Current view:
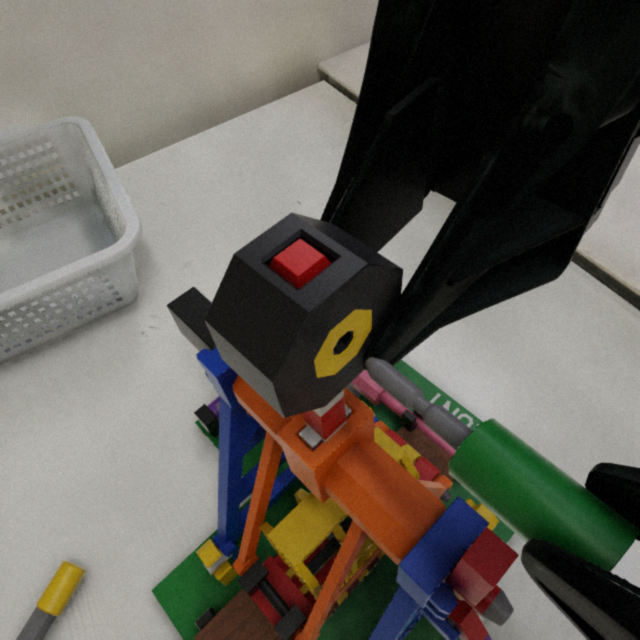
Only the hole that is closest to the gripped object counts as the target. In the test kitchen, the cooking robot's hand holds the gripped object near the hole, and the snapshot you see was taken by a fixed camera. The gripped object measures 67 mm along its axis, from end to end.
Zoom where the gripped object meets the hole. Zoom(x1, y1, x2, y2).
zoom(300, 280, 490, 470)
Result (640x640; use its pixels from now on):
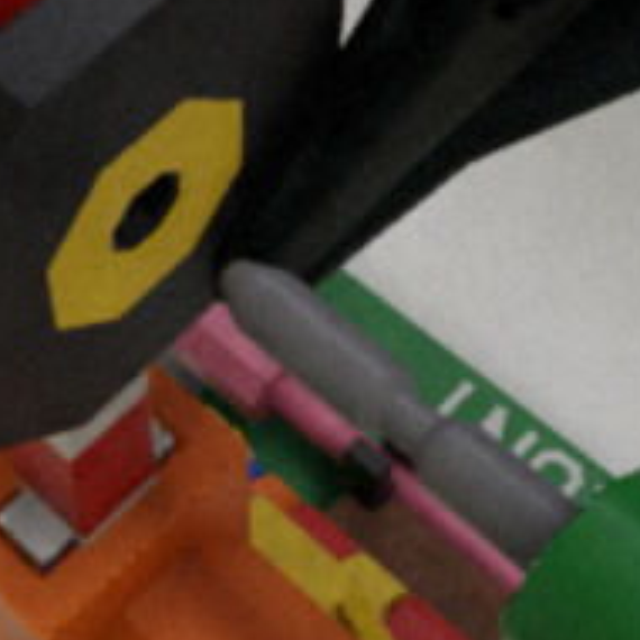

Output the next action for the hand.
Tilt the gripped object's back end 7 degrees away from the camera, pivoting on its leading end. Shift the gripped object 1 mm away from the camera. Then slide it straight in.
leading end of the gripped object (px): (229, 273)
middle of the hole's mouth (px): (148, 213)
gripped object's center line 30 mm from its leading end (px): (534, 524)
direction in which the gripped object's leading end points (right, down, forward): [-0.64, -0.53, 0.56]
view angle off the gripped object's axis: 63 degrees
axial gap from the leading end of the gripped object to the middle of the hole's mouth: 9 mm
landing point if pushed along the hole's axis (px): (148, 210)
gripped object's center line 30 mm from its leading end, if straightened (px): (549, 521)
